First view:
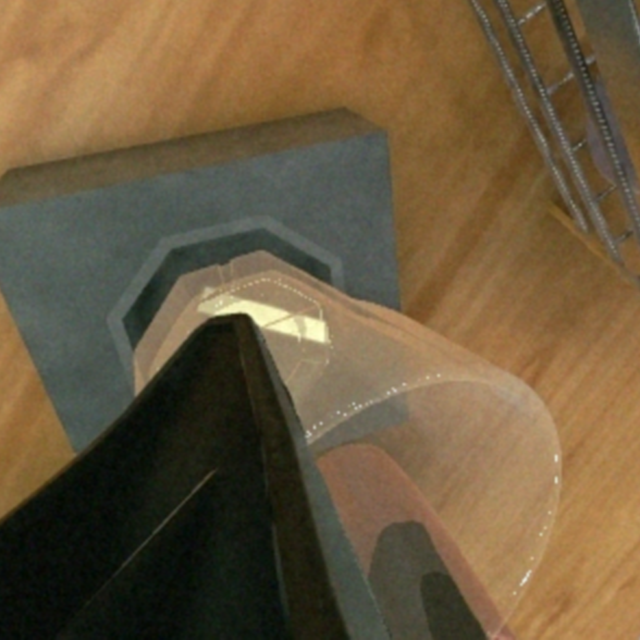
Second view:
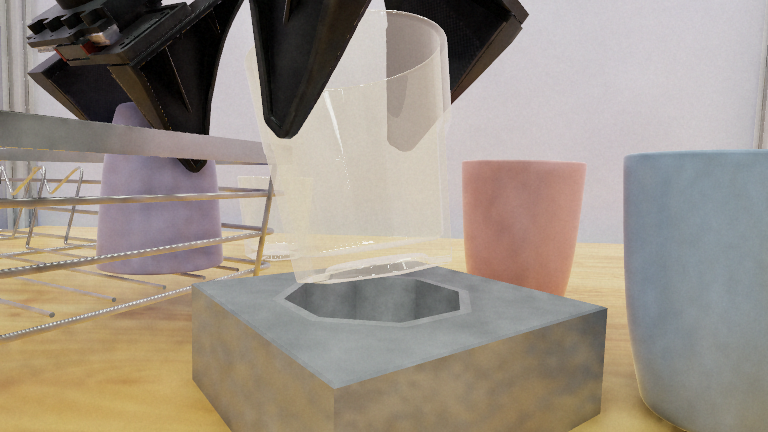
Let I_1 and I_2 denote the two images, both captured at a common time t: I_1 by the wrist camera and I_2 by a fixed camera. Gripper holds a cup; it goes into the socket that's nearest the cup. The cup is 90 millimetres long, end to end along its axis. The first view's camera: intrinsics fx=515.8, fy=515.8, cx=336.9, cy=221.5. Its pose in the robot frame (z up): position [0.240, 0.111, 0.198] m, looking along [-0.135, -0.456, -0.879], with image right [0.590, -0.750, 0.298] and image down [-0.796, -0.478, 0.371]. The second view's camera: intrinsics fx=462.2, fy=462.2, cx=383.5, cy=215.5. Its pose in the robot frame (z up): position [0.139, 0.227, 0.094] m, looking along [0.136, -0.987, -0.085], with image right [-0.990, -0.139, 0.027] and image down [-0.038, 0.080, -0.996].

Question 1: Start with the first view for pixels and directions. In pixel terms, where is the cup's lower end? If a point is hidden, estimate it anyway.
(242, 347)
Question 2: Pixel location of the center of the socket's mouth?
(239, 327)
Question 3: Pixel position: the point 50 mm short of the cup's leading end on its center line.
(305, 442)
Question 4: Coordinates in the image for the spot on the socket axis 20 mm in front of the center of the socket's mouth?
(247, 362)
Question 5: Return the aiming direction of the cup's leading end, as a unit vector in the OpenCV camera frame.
[-0.46, -0.26, 0.85]
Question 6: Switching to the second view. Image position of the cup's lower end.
(377, 269)
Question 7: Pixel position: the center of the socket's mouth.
(375, 294)
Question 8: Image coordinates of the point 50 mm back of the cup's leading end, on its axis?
(360, 151)
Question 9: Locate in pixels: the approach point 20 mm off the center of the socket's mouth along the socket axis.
(376, 247)
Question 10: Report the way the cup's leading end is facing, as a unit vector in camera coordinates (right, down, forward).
[0.14, 0.99, -0.02]
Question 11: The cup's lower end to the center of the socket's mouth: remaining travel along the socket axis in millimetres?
10.8 mm
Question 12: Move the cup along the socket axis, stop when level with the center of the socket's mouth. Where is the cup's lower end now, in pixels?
(376, 294)
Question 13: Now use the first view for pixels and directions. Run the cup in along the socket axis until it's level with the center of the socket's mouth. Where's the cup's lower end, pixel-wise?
(238, 328)
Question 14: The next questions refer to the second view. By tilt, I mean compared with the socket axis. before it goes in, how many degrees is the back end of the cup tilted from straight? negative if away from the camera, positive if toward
-6.3°
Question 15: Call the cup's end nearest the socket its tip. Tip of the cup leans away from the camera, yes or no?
No
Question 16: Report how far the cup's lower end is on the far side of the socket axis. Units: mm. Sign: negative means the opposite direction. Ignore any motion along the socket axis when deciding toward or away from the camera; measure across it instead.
0.0
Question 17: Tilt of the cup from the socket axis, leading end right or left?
Right
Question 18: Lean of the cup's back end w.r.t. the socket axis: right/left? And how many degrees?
Left, 9.7 deg
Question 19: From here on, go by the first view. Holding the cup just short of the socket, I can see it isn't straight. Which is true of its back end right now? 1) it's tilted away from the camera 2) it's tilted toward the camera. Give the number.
2
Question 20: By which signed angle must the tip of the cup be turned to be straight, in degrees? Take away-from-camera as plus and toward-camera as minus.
-4.2°
